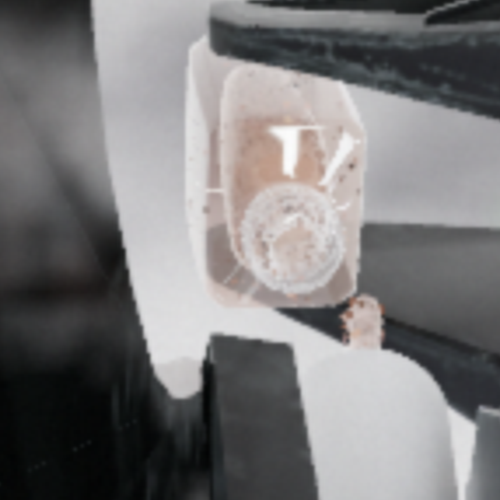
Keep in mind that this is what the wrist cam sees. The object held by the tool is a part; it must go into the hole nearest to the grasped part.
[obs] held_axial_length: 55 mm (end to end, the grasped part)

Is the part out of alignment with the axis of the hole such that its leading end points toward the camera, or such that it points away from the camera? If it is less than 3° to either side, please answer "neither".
Away
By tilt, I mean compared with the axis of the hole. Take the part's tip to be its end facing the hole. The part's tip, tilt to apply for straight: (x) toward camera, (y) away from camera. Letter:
x
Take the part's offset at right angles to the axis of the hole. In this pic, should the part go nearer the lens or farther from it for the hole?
Farther
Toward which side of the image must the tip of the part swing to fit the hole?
Left
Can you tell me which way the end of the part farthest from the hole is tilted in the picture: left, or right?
Left
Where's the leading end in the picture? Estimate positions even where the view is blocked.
x=362, y=310
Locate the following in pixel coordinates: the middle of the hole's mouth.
x=297, y=253
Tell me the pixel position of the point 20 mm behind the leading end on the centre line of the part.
x=363, y=400
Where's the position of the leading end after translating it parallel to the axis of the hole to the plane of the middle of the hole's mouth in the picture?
x=332, y=231
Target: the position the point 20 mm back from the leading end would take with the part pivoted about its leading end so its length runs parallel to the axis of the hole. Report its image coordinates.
x=399, y=404
